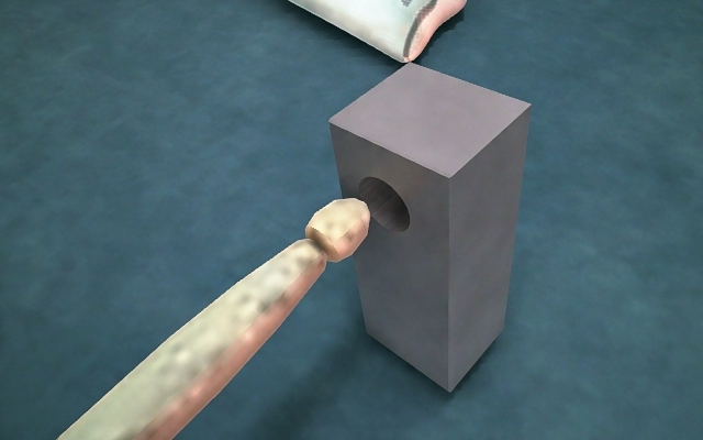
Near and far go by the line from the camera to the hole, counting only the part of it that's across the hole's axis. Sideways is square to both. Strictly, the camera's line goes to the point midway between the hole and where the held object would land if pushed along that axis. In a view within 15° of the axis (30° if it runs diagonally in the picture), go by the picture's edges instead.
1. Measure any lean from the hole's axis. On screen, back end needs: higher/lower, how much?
Higher, 3°
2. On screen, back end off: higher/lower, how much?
Lower, 3°
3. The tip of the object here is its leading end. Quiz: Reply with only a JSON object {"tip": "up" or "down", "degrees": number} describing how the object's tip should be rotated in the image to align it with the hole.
{"tip": "down", "degrees": 3}
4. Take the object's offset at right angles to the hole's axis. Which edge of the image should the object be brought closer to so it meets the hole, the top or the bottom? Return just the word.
bottom
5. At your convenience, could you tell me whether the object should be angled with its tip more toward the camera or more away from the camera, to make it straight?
Away
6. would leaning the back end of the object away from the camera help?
no
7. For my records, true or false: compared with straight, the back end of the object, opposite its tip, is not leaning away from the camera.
False
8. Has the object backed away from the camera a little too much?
Yes
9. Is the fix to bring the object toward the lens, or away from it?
Toward the lens, 5 mm.
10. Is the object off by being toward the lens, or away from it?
Away from the lens, 5 mm.
